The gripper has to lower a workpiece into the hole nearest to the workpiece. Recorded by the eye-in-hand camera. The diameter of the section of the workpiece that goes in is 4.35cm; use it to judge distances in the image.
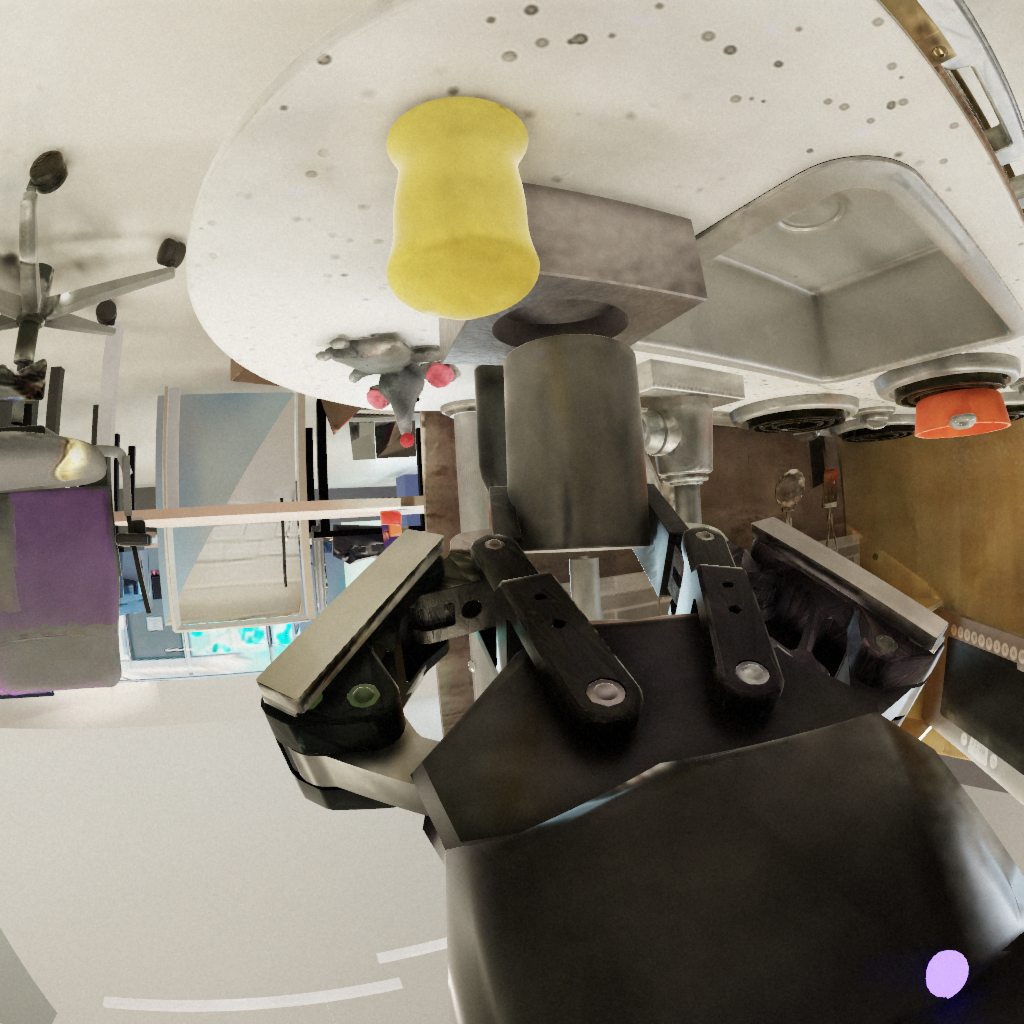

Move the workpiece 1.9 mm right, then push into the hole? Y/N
No. That move goes the wrong way. Swing the workpiece's rear end 5 degrees away from the camera, pivoting on its leading end. Move the workpiece 1.9 mm left. Then guide it straight in.
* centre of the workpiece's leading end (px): x=569, y=361
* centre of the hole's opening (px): x=560, y=327
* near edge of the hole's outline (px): x=557, y=299
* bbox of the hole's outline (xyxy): [492, 299, 628, 349]
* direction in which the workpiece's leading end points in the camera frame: [-0.04, -0.99, 0.10]
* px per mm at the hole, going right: 3.0
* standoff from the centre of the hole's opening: 12.1 mm
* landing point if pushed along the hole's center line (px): x=566, y=327
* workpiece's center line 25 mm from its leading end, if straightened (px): x=576, y=435
